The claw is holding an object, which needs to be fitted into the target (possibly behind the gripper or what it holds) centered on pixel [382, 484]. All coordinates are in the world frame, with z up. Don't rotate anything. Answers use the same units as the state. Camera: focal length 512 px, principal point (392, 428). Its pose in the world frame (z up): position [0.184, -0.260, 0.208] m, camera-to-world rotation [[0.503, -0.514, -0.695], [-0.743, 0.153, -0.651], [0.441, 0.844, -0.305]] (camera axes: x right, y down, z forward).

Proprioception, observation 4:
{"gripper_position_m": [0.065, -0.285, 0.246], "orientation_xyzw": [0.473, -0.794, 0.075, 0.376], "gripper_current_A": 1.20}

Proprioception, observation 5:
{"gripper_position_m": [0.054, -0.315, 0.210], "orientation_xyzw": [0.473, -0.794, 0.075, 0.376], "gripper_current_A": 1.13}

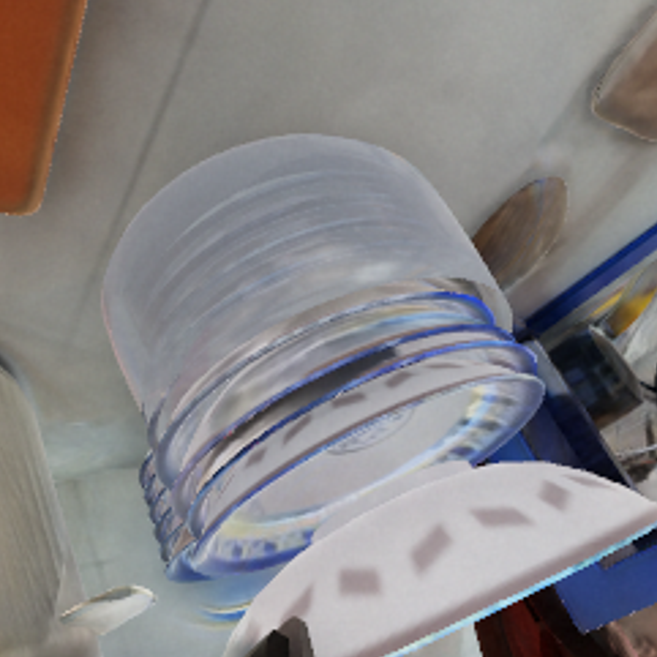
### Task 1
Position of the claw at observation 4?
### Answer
[0.065, -0.285, 0.246]
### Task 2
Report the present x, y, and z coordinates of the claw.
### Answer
[0.054, -0.315, 0.210]
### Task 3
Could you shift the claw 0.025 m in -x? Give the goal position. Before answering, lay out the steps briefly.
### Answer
Now at [0.054, -0.315, 0.210]
Move by [-0.025, 0.000, 0.000]
x: 0.054 - 0.025 = 0.029
y: -0.315 + 0.000 = -0.315
z: 0.210 + 0.000 = 0.210
Answer: [0.029, -0.315, 0.210]
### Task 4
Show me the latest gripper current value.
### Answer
1.13 A
